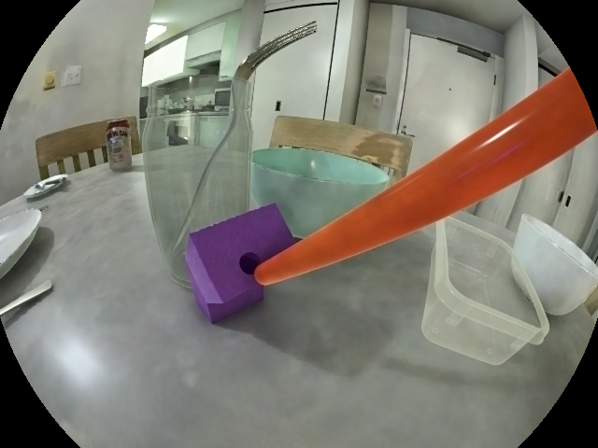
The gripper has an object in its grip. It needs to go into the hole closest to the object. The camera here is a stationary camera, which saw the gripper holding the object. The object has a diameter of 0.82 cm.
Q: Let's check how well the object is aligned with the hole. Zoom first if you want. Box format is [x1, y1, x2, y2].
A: [220, 220, 320, 320]
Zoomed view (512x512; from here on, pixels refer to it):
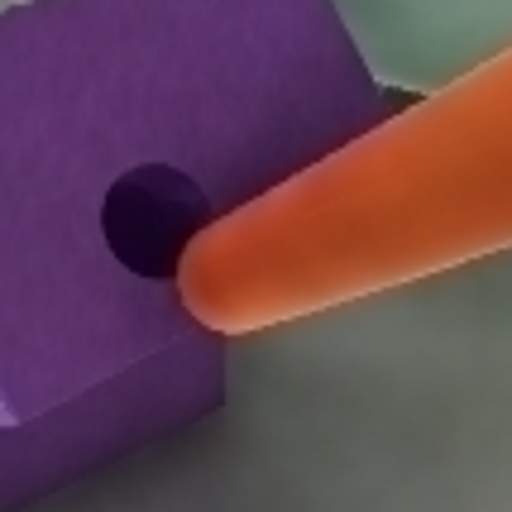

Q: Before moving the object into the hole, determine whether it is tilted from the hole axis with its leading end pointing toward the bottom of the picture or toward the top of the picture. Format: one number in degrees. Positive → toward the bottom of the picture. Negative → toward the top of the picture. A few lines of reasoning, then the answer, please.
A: Leading end at [228, 278]
20 mm back along its center line: [352, 223]
If it were straight, that would be at [357, 232]
The difference has a component of 10.1 px toward the top of the picture
At about 17.15 px/mm, that's 10.1 / 17.15 = 0.6 mm
Its back end leans asin(0.6 / 20) = 2° that way, so its leading end points toward the bottom of the picture
Final answer: 2

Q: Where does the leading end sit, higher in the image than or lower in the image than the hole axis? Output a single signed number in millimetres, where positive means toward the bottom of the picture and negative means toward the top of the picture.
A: 6.0

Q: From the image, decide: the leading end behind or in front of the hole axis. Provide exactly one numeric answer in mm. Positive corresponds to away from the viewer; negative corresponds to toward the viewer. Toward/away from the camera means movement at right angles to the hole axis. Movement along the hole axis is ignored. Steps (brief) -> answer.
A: Leading end at [228, 278], hole at [158, 221]
Gap along the axis ≈ 3.2 mm
Pushed straight in, it lands at [213, 284]
Its miss has a component of 23.7 px away from the viewer
Scale that way ≈ 12.1 px/mm
Offset = 23.7 / 12.1 = 2.0 mm
Final answer: 2.0
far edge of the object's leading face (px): [273, 257]
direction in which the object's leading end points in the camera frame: [-0.50, 0.36, 0.79]
